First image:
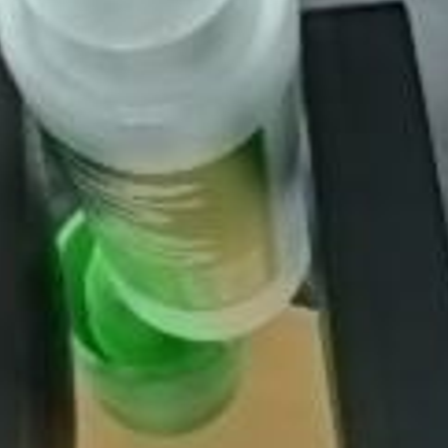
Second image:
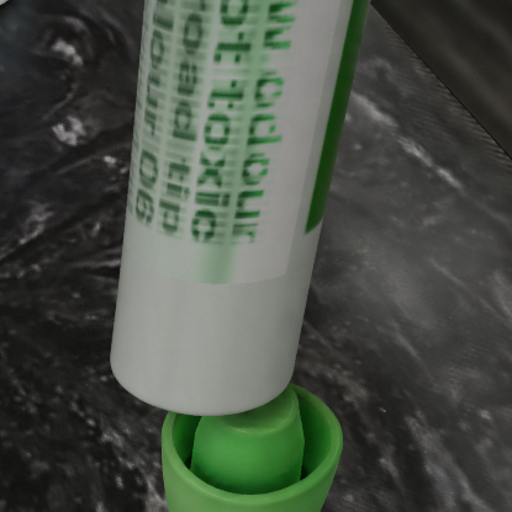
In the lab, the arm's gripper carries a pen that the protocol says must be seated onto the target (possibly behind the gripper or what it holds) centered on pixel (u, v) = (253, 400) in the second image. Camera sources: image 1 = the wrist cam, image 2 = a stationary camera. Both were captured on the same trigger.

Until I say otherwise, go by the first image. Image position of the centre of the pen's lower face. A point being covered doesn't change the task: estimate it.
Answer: [206, 233]
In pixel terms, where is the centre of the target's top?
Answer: [141, 258]
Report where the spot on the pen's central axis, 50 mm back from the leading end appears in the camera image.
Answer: [179, 127]
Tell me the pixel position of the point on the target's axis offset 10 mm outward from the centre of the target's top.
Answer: [132, 218]
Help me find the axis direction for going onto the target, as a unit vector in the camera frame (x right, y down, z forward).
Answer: [0.12, 0.52, 0.84]
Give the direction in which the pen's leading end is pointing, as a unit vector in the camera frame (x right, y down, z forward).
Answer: [0.11, 0.33, 0.94]
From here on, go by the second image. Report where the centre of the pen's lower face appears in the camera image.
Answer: [198, 366]
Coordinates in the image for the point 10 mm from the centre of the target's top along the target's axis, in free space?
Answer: [261, 332]
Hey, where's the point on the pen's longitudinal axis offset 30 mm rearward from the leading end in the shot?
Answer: [242, 75]
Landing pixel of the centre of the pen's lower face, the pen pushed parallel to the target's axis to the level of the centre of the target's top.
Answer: [197, 389]
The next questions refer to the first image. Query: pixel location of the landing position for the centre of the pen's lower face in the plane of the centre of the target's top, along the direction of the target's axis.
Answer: [208, 247]
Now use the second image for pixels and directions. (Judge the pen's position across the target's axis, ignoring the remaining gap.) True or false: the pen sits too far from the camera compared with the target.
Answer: True
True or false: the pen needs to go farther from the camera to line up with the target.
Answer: False
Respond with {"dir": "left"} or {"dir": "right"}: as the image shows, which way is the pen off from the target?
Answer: {"dir": "left"}
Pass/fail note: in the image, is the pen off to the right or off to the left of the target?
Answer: Off to the left
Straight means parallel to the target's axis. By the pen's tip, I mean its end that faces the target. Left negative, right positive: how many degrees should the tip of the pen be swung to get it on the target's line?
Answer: 4°
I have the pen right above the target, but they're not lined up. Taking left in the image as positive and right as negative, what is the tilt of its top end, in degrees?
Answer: -4°
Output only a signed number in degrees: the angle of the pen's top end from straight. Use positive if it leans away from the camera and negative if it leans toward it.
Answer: 11
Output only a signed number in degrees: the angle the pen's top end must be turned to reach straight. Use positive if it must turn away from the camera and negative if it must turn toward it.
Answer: -11
